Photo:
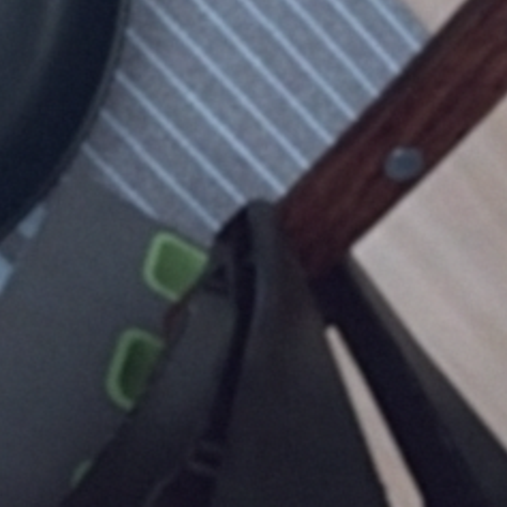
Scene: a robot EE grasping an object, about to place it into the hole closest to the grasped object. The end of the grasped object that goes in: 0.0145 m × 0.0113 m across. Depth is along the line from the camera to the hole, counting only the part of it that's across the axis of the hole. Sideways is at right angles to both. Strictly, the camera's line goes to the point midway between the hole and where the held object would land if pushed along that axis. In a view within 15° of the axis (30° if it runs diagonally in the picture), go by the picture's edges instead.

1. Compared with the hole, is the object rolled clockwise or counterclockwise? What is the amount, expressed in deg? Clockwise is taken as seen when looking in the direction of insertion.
Counterclockwise, 13.0 degrees

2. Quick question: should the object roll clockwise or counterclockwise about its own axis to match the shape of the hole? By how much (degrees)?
Clockwise, 13.0 degrees

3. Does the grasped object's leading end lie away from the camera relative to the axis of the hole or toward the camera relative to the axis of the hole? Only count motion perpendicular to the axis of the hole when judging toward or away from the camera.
Away

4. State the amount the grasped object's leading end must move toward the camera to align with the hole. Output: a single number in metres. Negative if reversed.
0.007

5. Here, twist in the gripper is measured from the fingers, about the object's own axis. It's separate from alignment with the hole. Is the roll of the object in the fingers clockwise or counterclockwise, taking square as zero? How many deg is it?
Counterclockwise, 5.2 degrees

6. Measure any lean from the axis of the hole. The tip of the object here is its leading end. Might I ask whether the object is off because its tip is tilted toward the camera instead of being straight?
No
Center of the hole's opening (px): (166, 383)
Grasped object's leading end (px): (189, 342)
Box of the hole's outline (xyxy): [112, 332, 213, 437]
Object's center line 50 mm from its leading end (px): (345, 194)
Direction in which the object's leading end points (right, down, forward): [-0.54, 0.67, 0.52]
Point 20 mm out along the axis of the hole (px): (219, 333)
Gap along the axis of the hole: 0.007 m
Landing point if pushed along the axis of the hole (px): (173, 357)
